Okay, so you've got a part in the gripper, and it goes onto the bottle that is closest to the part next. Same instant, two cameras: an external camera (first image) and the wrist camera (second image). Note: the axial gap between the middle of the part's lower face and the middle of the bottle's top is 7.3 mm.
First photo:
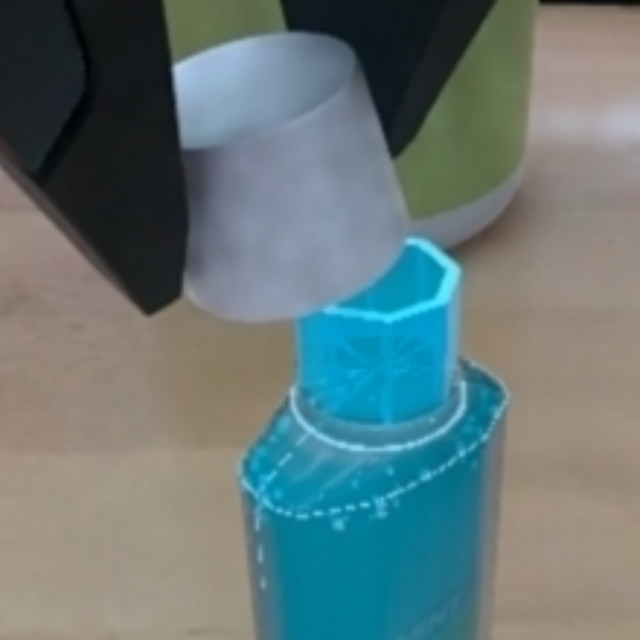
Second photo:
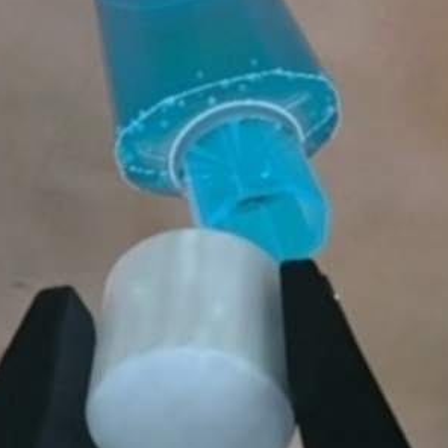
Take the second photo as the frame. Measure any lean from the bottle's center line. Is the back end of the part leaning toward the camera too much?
Yes
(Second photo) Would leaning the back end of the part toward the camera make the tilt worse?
Yes
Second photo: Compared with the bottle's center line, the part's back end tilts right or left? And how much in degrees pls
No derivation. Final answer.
left, 11°
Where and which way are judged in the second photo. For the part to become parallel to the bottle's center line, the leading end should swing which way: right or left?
left
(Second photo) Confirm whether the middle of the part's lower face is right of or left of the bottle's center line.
left
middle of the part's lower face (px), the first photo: (297, 251)
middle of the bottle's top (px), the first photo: (378, 274)
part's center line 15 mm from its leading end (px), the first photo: (249, 116)
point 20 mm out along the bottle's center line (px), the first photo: (376, 103)
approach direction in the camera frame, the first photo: [-0.05, 0.81, 0.59]
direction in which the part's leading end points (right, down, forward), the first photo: [0.19, 0.77, 0.62]
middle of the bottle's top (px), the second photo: (265, 234)
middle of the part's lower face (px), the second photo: (198, 300)
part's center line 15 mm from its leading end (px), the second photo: (192, 401)
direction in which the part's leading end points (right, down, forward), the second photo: [0.04, -0.49, 0.87]
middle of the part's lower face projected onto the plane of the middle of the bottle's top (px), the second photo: (188, 257)
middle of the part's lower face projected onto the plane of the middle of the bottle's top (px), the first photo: (301, 311)
